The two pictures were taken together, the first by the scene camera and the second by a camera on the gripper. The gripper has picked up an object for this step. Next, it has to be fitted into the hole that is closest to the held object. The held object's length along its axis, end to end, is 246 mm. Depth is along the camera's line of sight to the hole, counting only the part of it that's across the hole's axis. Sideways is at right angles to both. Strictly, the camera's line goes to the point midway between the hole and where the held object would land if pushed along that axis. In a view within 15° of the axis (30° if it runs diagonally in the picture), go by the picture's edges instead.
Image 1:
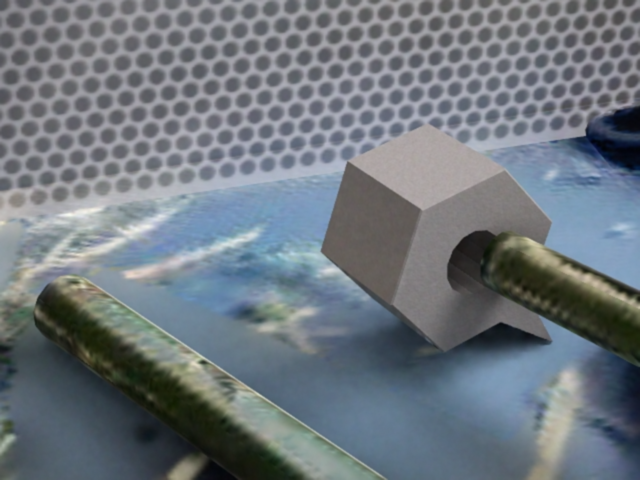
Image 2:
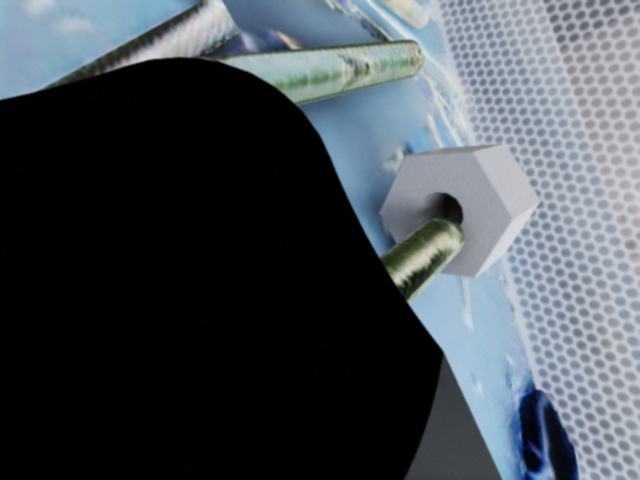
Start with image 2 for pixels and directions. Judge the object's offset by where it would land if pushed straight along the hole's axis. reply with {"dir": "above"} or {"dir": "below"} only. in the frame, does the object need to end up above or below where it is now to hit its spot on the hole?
{"dir": "above"}
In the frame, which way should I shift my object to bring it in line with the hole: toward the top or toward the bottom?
top
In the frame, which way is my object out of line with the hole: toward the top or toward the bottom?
bottom
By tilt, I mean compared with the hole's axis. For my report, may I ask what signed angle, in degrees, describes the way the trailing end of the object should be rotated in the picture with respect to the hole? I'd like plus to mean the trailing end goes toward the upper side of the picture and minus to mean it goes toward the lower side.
+6°
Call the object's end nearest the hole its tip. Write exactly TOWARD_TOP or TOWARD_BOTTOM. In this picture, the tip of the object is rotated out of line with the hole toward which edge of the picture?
TOWARD_TOP
